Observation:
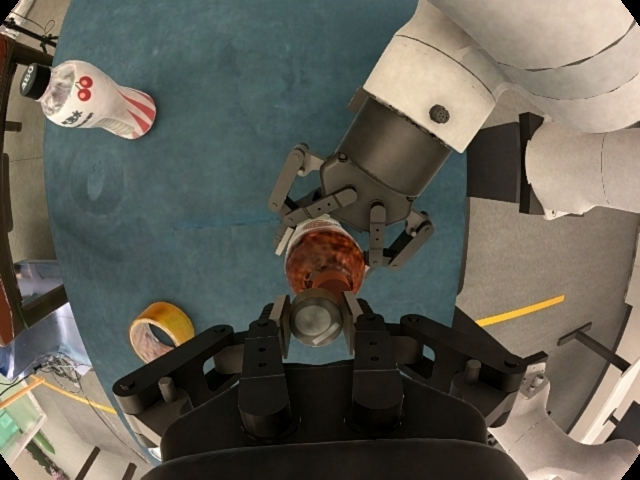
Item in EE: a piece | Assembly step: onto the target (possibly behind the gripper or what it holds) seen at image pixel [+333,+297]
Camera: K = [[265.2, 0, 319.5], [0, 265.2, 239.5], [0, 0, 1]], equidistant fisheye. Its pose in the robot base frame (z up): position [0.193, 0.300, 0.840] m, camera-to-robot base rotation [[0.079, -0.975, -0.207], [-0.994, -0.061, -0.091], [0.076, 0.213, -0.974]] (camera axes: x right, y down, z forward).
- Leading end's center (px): (315, 312)
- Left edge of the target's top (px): (313, 301)
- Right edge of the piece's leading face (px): (341, 306)
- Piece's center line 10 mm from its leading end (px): (316, 318)
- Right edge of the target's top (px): (352, 293)
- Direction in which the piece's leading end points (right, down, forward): [-0.04, -0.07, 1.00]
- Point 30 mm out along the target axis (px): (340, 321)
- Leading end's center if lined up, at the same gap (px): (335, 304)
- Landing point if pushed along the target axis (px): (314, 304)
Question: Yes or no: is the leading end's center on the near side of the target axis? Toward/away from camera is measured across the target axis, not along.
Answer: No
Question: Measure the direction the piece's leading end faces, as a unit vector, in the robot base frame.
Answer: [-0.14, -0.05, -0.99]
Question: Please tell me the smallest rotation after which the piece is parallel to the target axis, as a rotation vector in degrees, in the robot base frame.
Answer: [3, -8, 0]
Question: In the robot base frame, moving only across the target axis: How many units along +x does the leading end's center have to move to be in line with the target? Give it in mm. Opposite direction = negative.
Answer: 5.5
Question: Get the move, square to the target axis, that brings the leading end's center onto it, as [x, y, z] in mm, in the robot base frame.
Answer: [5.5, -11.2, 0.0]
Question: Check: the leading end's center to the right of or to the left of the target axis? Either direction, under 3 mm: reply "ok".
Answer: Left
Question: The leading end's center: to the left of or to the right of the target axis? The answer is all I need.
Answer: Left
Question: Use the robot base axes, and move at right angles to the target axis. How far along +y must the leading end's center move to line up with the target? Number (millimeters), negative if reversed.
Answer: -11.2
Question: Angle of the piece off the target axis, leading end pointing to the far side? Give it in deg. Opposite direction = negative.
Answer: 8
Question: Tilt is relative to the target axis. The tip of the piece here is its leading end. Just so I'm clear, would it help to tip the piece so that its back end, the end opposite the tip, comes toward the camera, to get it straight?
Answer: No
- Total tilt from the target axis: 8°
